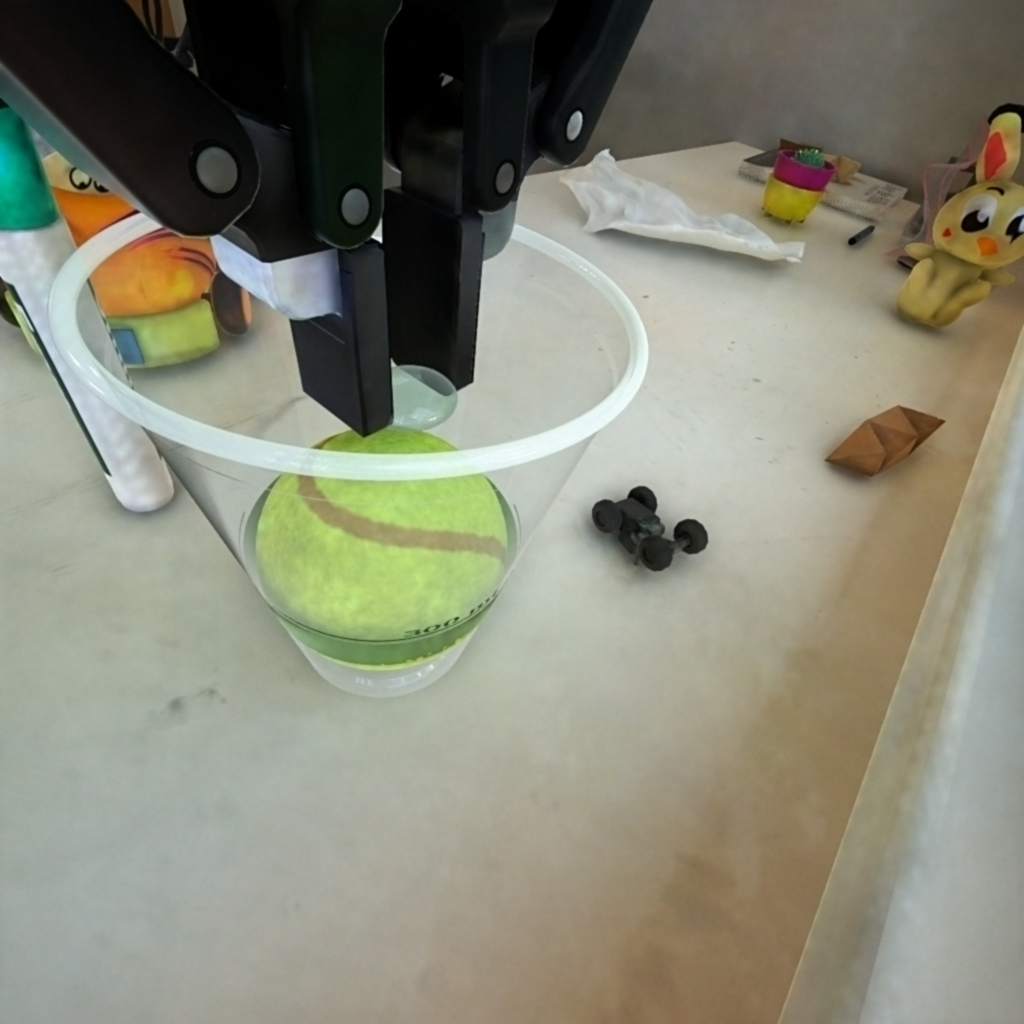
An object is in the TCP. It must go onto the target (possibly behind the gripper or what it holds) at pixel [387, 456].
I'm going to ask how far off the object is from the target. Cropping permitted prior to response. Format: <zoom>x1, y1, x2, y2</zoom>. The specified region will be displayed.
<zoom>300, 330, 480, 510</zoom>
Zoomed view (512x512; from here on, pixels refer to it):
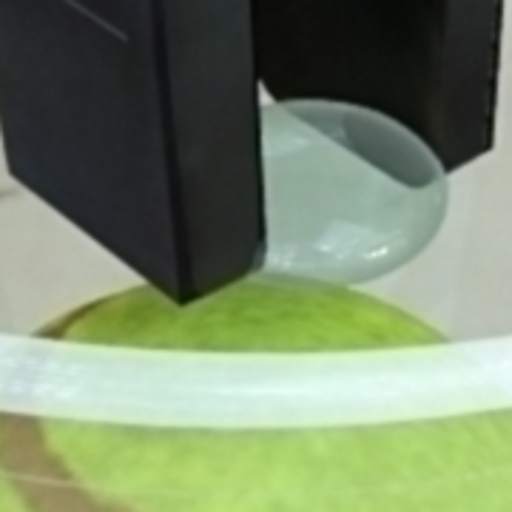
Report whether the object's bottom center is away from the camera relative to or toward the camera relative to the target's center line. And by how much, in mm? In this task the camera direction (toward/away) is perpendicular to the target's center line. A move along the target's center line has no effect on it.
away, 3.6 mm
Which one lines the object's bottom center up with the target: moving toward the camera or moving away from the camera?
toward
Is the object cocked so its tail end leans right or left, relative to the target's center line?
left
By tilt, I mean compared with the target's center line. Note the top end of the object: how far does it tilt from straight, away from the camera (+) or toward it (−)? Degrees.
3°
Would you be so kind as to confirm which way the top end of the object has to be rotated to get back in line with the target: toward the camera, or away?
Toward
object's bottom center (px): (313, 225)
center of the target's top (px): (247, 358)
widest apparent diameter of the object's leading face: 261 px
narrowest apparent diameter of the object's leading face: 146 px
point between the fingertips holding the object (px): (256, 172)
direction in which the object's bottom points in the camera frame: [-0.08, 0.71, 0.70]
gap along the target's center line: 10.7 mm
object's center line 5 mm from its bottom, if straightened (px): (315, 171)
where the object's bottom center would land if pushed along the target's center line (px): (310, 331)
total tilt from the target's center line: 5 deg
